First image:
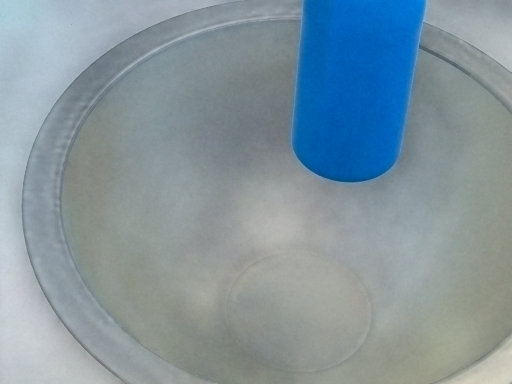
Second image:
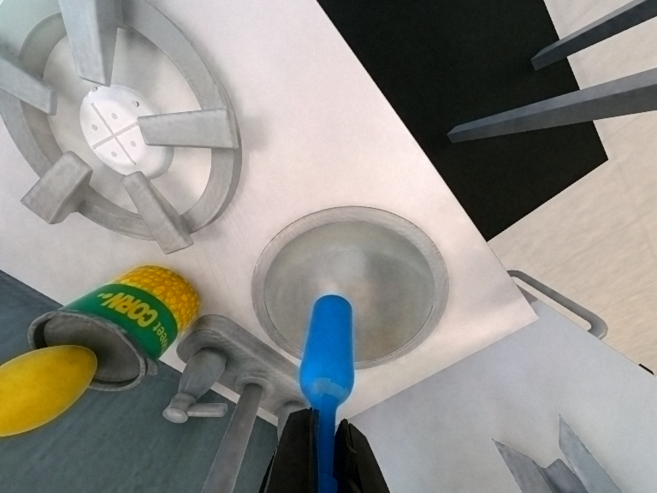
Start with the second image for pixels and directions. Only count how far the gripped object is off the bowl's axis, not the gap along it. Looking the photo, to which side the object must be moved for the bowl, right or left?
Right
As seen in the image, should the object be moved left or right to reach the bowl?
Right
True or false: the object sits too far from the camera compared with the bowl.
False
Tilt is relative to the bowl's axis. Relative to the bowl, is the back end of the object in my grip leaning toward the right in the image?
No
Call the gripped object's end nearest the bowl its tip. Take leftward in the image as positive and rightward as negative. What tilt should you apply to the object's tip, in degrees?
4°
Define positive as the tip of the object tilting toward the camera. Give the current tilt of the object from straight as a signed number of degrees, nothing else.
3
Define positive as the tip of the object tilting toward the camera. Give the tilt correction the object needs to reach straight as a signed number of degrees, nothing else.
-3
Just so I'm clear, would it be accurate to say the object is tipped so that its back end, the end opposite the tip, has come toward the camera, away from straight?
No
